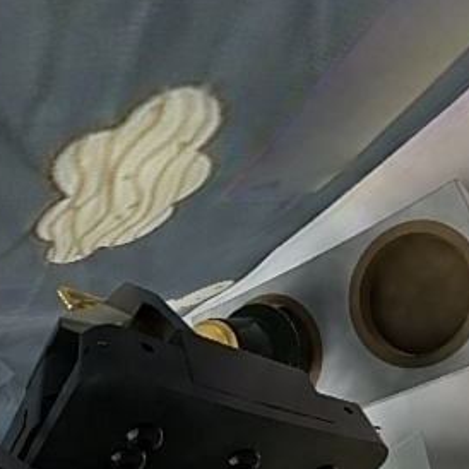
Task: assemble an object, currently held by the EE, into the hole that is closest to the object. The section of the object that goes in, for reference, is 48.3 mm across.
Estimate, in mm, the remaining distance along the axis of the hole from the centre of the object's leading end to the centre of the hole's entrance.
14.7 mm
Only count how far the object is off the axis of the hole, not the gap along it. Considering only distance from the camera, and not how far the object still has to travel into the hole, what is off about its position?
It is too close to the camera
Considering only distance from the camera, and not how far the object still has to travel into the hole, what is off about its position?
It is too close to the camera
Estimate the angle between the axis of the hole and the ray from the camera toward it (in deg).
36
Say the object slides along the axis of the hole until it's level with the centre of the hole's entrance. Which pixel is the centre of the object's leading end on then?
[274, 355]
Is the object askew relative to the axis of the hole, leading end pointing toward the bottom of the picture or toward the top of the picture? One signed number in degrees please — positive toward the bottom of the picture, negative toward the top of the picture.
-2
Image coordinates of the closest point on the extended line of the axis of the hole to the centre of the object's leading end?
[248, 355]
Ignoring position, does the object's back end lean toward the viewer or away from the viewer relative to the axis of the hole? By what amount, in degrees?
2° toward
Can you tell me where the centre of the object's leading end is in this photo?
[255, 354]
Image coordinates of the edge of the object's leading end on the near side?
[300, 355]
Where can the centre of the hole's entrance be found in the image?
[267, 356]
